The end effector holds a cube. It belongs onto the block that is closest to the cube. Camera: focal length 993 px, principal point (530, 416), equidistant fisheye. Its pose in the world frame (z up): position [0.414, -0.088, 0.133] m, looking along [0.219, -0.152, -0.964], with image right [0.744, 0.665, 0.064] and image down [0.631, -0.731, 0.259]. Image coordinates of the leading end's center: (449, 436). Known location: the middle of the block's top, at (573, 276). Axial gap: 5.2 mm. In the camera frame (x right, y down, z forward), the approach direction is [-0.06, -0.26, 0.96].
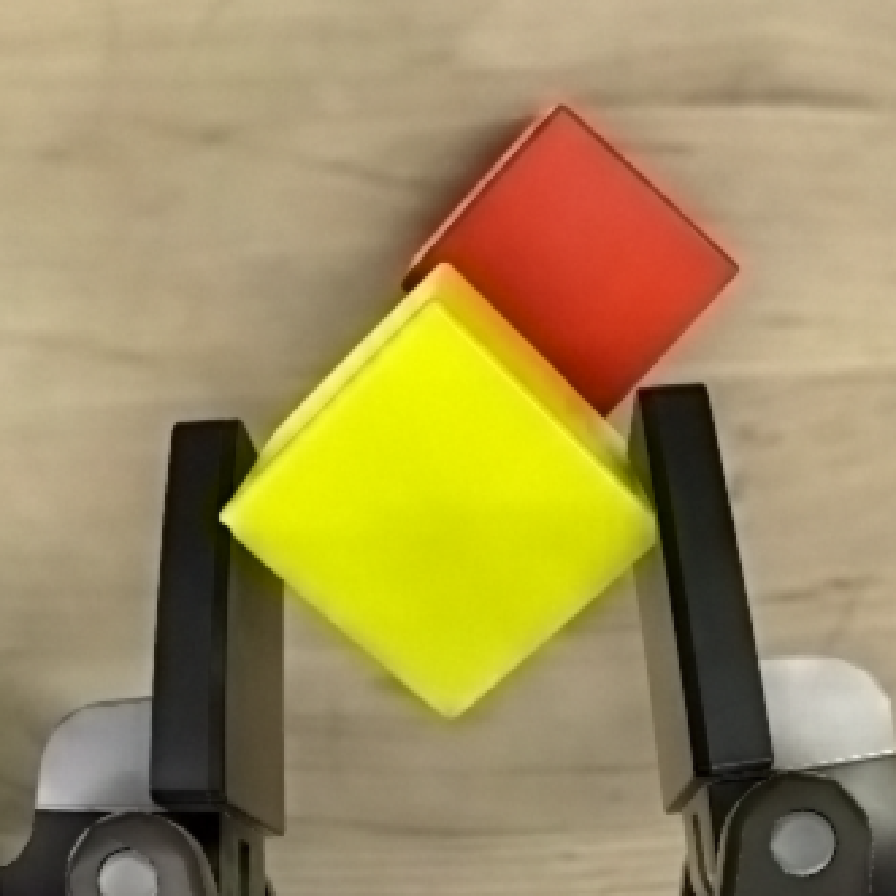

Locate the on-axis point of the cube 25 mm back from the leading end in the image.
(442, 511)
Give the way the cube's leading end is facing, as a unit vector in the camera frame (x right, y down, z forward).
[-0.05, -0.26, 0.96]
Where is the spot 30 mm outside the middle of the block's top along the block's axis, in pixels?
(609, 317)
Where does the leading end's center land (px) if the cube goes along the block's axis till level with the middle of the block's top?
(450, 424)
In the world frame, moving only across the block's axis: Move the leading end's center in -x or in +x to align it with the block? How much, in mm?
-x, 0.8 mm
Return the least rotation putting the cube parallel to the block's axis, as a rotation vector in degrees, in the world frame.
[0, 0, 0]
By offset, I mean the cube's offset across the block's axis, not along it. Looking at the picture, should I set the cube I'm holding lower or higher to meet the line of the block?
higher
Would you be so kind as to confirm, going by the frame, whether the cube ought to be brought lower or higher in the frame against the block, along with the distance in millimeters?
Higher, 17.9 mm
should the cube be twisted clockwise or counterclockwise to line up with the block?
counterclockwise
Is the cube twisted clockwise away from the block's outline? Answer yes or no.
Yes
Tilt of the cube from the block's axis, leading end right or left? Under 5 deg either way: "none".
none
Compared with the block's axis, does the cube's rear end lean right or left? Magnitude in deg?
Left, 1 deg
